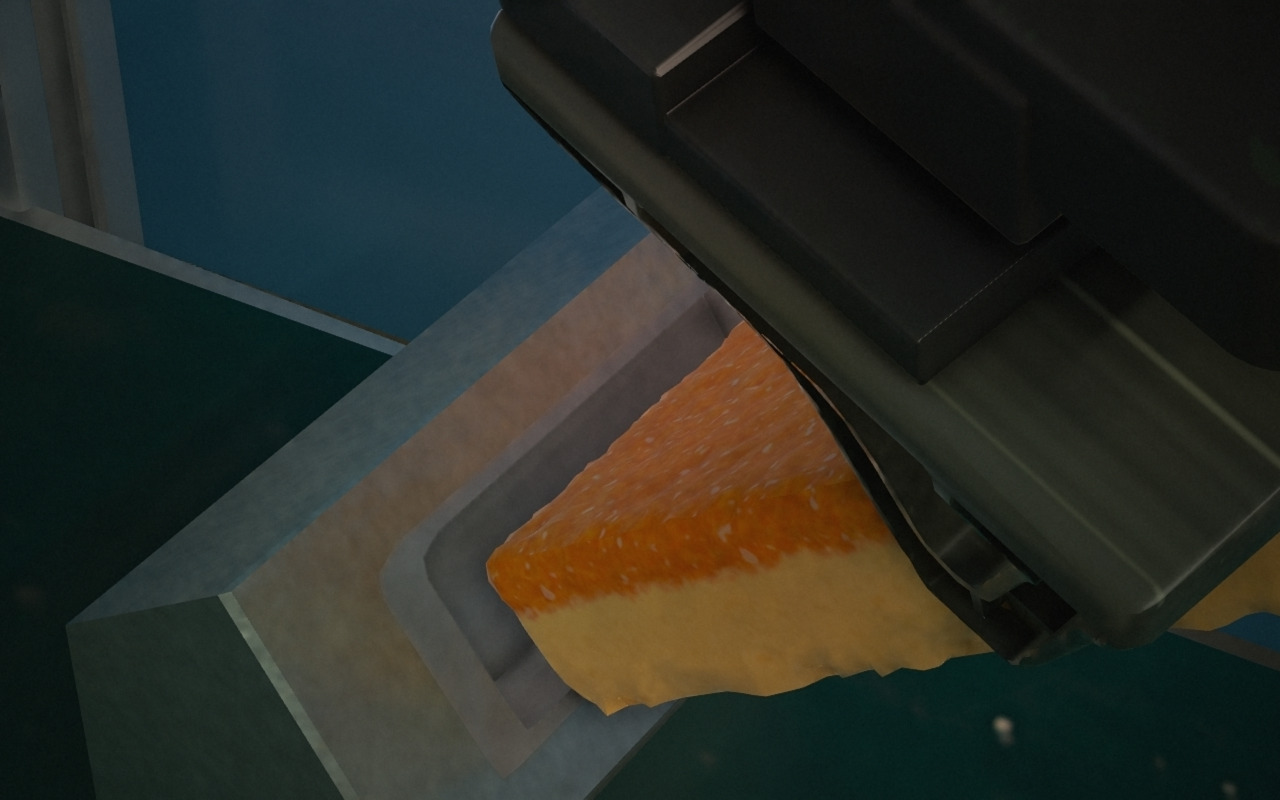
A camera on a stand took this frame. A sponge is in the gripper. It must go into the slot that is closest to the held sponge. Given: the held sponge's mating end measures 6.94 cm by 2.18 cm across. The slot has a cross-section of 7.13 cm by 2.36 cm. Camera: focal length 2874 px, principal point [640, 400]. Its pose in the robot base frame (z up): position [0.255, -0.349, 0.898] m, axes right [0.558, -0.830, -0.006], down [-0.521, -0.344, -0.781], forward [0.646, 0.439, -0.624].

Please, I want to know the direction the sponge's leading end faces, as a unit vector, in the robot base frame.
[0.12, 0.77, -0.63]
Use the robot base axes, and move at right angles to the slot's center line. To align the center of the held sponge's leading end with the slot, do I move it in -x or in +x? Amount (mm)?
-x, 3.3 mm
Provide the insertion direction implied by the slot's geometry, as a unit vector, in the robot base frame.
[0.00, 0.82, -0.57]
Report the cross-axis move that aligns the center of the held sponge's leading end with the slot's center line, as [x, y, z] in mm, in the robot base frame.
[-3.3, 1.3, 1.9]
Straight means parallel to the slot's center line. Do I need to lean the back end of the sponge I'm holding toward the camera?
No.
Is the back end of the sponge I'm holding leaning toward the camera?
Yes.
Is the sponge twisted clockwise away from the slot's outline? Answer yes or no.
No
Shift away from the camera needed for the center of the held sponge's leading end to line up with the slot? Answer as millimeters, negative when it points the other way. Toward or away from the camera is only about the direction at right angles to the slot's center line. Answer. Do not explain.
-4.0
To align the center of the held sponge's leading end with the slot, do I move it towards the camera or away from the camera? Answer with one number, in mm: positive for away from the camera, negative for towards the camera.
-4.0
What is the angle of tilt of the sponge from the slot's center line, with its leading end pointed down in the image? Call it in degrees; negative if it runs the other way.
1
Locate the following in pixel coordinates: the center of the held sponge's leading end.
[718, 461]
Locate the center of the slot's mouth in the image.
[656, 467]
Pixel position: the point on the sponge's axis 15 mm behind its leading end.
[800, 440]
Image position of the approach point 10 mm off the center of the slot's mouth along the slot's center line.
[718, 453]
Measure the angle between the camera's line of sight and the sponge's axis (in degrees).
38 degrees
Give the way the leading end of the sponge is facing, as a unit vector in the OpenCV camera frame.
[-0.57, 0.17, 0.81]
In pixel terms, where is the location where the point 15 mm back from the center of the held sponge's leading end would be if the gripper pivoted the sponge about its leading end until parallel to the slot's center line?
[815, 440]
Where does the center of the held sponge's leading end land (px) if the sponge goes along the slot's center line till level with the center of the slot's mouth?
[682, 468]
